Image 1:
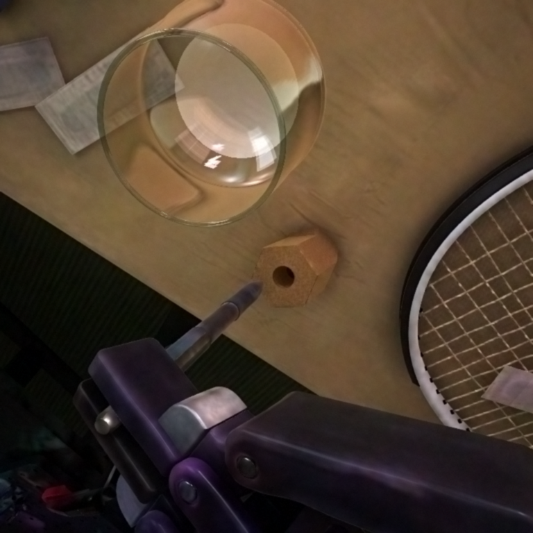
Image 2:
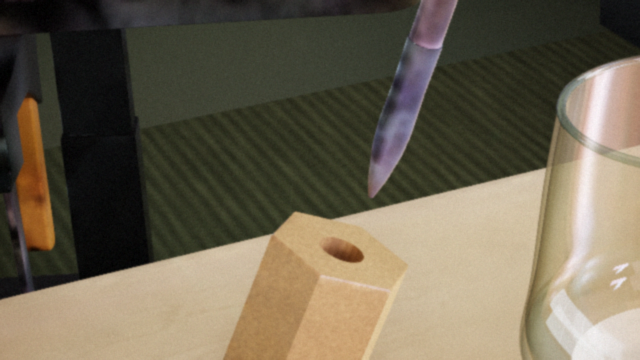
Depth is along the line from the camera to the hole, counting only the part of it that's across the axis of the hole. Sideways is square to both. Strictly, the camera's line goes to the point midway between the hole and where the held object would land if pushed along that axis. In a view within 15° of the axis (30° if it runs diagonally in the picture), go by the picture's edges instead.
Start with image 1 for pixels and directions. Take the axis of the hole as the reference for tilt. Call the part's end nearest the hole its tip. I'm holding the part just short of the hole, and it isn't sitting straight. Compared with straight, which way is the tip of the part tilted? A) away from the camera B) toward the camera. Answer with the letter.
A

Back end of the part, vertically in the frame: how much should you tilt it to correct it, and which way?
5°, up

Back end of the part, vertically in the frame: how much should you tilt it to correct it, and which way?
5°, up

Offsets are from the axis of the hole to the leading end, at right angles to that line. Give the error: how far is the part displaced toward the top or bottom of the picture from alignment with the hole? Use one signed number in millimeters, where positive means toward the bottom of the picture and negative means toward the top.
-3.8 mm

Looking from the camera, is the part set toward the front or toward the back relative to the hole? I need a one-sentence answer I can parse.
It is set toward the back.

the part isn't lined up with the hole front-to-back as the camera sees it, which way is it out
back, away from the camera
